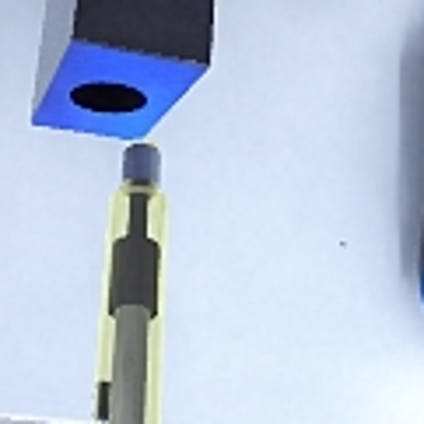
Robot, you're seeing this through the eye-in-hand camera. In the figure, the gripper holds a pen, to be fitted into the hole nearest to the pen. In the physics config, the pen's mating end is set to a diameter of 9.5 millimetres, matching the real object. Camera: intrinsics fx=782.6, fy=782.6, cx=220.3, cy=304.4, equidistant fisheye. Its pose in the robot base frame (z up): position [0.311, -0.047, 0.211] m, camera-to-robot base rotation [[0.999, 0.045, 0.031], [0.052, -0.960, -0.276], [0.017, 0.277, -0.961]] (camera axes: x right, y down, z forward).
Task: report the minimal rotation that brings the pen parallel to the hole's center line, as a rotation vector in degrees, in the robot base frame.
[18, -1, -1]
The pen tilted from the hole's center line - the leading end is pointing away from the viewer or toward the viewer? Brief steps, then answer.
If it were straight, the pen would be seen about 70° from end-on
It's seen about 52° from end-on
Its back end leans 70 - 52 = 18° toward the viewer, so its leading end points away from the viewer
Answer: Away
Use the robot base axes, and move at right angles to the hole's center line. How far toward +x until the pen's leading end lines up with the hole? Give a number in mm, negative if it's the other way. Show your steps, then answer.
Move to the right ≈ -6.6 mm, along [0.99, -0.05, -0.10]
Move away from the viewer ≈ 1.0 mm, along [-0.11, -0.42, -0.90]
x: -6.6 × 0.99 + 1.0 × -0.11 = -6.6 mm
Answer: -6.6
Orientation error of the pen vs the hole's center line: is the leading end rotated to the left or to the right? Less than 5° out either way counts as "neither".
neither
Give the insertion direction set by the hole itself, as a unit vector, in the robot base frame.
[0.00, 0.91, -0.42]
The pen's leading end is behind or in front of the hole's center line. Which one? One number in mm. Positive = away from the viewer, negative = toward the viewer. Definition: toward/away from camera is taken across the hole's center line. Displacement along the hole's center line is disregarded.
-1.0
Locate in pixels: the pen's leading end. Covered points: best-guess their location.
(142, 148)
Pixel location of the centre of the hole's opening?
(108, 98)
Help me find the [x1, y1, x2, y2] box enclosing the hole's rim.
[69, 82, 147, 113]
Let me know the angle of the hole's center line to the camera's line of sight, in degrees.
67
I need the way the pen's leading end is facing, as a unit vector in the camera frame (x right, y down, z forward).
[0.00, -0.89, 0.45]
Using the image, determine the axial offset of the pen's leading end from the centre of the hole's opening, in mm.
9.2
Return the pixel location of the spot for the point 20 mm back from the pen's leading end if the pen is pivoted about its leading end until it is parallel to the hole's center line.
(135, 263)
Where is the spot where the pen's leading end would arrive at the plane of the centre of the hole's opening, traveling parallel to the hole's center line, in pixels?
(146, 99)
